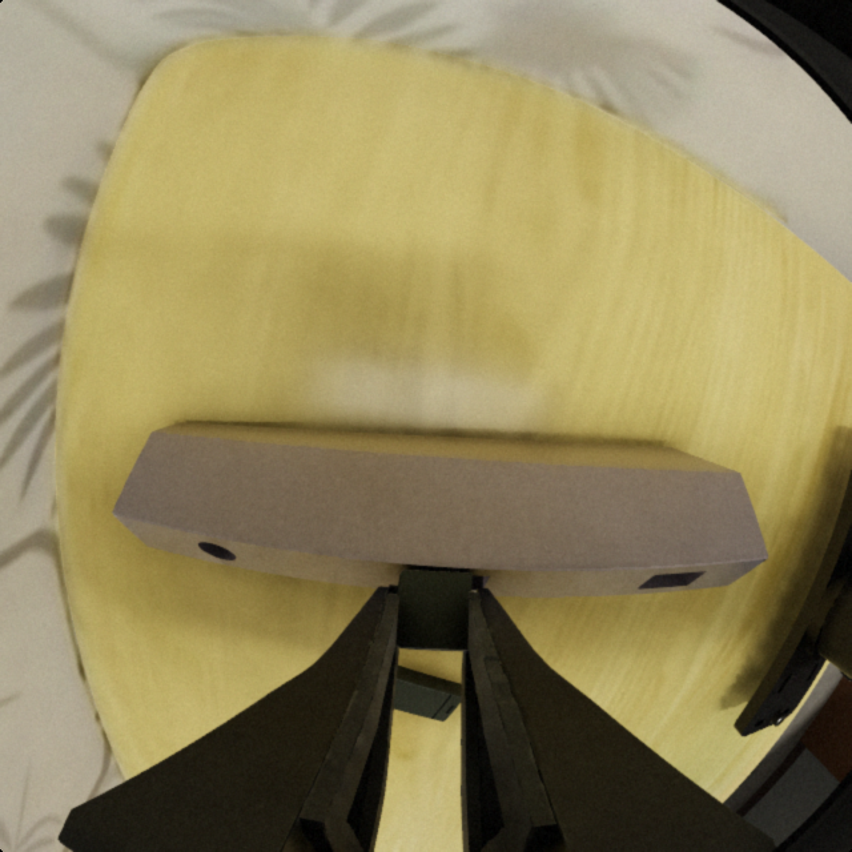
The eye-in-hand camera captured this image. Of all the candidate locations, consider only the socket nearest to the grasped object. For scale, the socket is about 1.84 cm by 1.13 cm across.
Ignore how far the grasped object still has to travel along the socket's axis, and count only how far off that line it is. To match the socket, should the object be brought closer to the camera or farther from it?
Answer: Farther

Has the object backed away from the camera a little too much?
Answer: No

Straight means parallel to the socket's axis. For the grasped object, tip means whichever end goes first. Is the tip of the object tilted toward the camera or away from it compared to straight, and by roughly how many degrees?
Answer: Toward the camera, 6°

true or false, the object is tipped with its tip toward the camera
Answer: true

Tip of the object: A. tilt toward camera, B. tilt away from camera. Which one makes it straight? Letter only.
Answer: B

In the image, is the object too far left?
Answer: Yes

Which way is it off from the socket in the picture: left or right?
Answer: Left

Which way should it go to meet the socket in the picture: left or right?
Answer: Right
